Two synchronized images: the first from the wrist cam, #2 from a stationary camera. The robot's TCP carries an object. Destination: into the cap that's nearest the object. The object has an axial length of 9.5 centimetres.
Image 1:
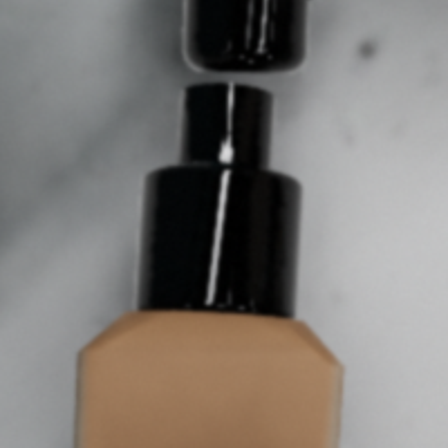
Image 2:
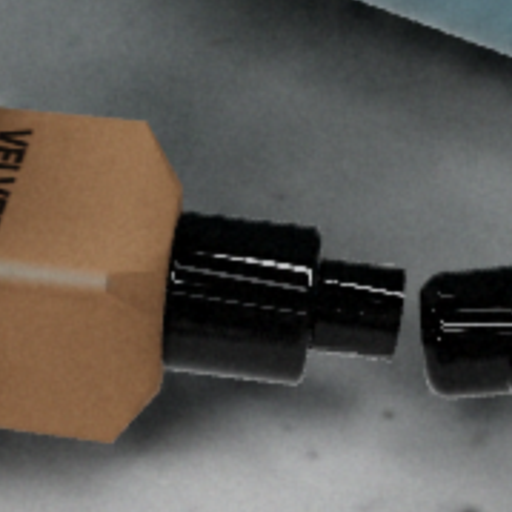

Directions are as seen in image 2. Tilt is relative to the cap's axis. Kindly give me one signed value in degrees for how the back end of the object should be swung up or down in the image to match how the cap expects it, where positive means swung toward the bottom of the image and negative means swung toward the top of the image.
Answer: +12°
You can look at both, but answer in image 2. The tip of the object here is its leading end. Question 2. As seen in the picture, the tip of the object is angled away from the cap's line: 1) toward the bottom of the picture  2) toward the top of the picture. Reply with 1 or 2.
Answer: 1
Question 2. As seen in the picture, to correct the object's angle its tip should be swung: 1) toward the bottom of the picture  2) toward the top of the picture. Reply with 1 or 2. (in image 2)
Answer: 2
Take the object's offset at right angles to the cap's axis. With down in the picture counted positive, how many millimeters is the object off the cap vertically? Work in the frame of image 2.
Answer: -2.9 mm
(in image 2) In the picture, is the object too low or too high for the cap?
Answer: It's too high in the picture.
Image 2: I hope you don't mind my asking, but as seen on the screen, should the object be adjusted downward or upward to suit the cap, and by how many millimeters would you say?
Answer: Downward, 2.9 mm
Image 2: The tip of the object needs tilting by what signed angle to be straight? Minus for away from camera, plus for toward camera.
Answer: +11°
